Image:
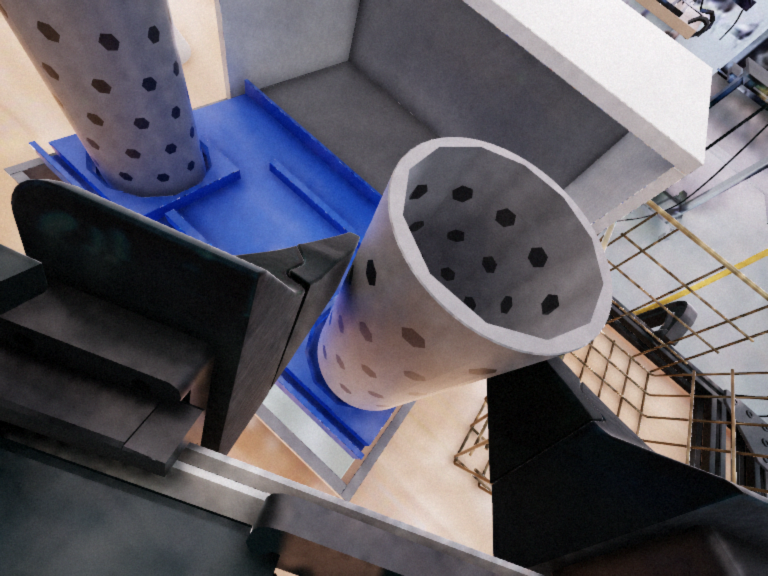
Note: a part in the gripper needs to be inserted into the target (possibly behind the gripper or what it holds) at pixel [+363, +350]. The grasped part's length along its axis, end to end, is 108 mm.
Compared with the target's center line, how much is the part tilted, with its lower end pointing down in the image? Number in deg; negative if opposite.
0
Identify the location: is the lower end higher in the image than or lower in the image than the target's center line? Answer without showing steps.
Lower
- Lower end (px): (373, 351)
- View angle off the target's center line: 21 deg
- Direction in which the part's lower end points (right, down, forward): [-0.31, 0.43, 0.84]
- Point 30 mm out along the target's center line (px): (377, 335)
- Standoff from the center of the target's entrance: 24.3 mm
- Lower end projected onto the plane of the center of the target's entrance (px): (361, 362)
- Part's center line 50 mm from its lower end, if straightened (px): (410, 317)
